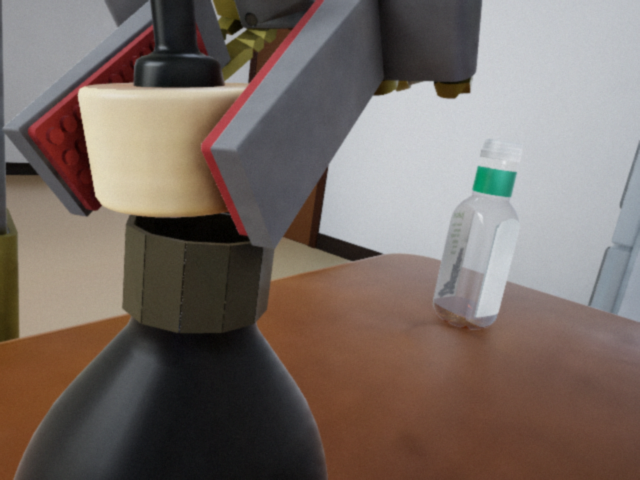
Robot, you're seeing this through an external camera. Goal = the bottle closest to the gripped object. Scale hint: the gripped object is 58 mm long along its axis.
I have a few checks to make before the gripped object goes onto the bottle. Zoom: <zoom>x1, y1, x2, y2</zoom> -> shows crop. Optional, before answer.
<zoom>0, 0, 380, 380</zoom>
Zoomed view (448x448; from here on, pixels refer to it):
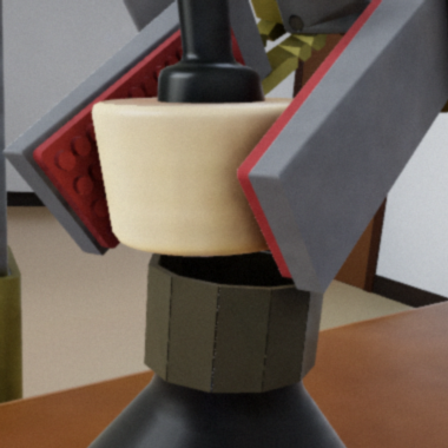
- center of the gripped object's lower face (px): (225, 226)
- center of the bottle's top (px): (240, 265)
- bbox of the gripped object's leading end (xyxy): [114, 204, 326, 259]
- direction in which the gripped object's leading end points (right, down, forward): [-0.01, 0.93, 0.36]
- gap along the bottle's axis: 6.5 mm
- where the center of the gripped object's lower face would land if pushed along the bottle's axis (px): (222, 261)
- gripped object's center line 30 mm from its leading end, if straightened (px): (238, 54)
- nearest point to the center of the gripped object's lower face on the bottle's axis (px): (243, 230)

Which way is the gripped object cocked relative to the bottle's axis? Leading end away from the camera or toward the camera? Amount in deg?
away, 6 degrees

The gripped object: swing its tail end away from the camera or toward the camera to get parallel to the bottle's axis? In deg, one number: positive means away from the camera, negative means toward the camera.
6

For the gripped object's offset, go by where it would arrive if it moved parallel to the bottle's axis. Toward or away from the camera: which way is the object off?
Away from the camera

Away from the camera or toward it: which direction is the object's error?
Away from the camera.

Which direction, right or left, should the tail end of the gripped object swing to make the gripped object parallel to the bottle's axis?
right

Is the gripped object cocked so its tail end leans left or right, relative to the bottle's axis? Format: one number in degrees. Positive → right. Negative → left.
-9
